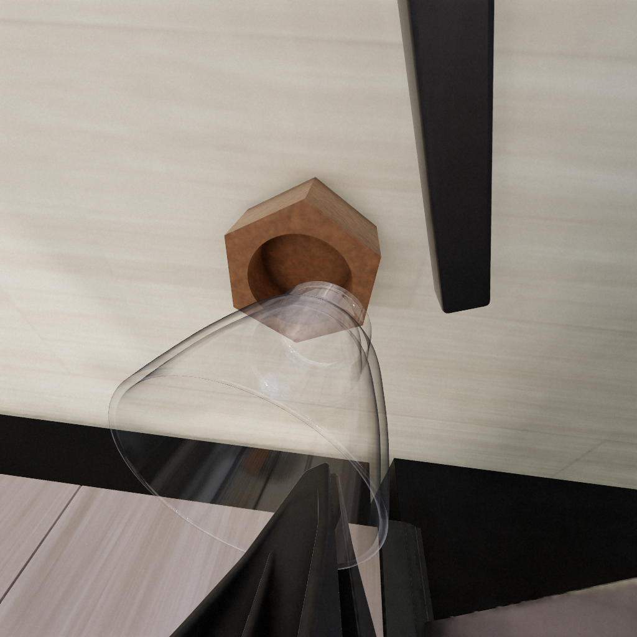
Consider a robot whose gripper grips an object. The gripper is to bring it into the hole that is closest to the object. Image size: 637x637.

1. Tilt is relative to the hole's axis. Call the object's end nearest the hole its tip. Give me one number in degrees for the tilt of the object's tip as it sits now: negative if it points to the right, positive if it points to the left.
-11.6°
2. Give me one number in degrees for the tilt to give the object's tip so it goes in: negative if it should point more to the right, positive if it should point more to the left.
+11.6°
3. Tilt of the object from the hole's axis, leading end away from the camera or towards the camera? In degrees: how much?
8.2 deg away
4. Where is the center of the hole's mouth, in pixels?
(299, 284)
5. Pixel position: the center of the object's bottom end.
(322, 326)
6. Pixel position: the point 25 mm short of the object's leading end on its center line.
(310, 348)
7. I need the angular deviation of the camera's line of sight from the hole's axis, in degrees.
34.0
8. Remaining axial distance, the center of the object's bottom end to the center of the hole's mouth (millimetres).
41.4 mm
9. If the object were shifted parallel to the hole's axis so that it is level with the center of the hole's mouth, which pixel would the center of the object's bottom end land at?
(327, 289)
